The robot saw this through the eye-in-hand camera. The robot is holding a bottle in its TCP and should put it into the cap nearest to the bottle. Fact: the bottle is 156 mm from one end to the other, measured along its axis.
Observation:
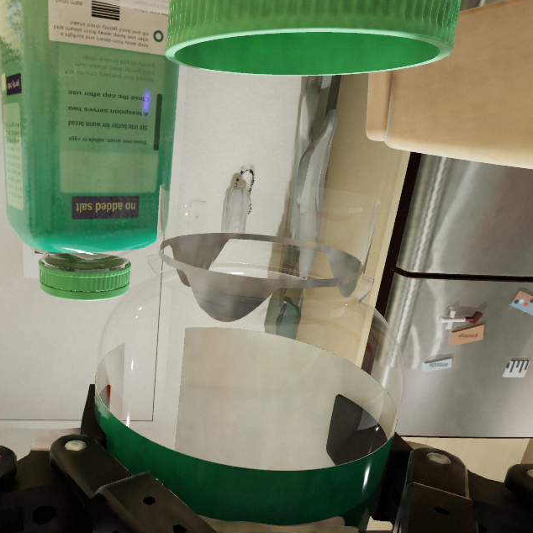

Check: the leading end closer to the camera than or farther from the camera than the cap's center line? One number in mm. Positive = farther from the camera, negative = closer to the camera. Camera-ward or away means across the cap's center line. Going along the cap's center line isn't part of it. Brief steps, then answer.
Leading end at (265, 191), cap at (298, 55)
Gap along the axis ≈ 28.9 mm
Pushed straight in, it lands at (284, 52)
Its miss has a component of 3.0 px closer to the camera
Scale that way ≈ 0.77 px/mm
Offset = 3.0 / 0.77 = 3.9 mm
So: -3.9
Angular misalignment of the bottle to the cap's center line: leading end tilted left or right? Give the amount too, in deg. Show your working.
Leading end at (265, 191)
50 mm back along its center line: (239, 378)
If it were straight, that would be at (240, 380)
The difference has a component of 1.0 px left
At about 3.7 px/mm, that's 1.0 / 3.7 = 0.3 mm
Its tail end leans asin(0.3 / 50) = 0° that way
So: 0°
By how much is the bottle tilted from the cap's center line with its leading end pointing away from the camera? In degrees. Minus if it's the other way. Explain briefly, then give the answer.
Leading end at (265, 191)
50 mm back along its center line: (239, 378)
If it were straight, that would be at (240, 380)
The difference has a component of 1.7 px farther from the camera
At about 1.53 px/mm, that's 1.7 / 1.53 = 1.1 mm
Its tail end leans asin(1.1 / 50) = 1° that way, so its leading end points closer to the camera
So: -1
